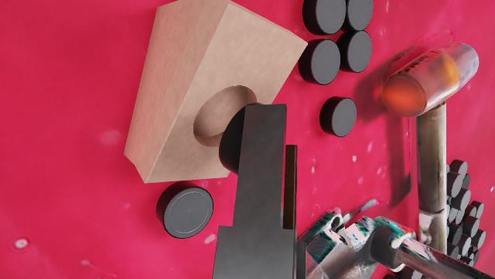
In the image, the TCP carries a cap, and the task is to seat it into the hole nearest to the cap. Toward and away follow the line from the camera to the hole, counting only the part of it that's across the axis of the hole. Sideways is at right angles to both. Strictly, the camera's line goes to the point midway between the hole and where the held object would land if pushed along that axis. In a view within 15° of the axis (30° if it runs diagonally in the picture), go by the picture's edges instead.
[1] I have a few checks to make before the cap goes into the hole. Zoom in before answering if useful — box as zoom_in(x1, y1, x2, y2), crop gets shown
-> zoom_in(160, 60, 300, 200)
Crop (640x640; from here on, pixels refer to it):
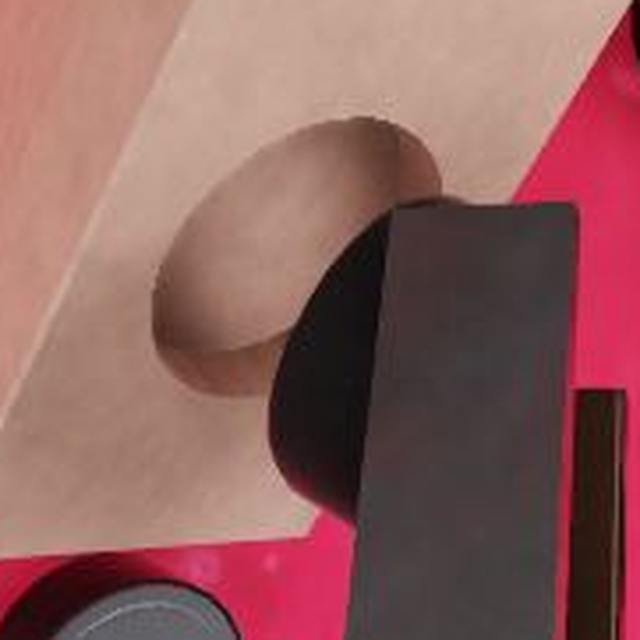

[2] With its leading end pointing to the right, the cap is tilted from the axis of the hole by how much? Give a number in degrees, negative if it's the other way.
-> -16.2

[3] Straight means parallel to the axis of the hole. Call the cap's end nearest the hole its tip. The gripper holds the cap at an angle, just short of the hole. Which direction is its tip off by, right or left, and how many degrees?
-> Left, 16.2 degrees
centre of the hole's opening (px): (304, 266)
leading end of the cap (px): (373, 342)
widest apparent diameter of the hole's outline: 341 px
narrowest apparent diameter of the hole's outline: 215 px
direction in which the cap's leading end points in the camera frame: [-0.79, -0.45, 0.42]
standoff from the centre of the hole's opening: 13.8 mm
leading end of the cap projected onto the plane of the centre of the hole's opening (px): (303, 264)
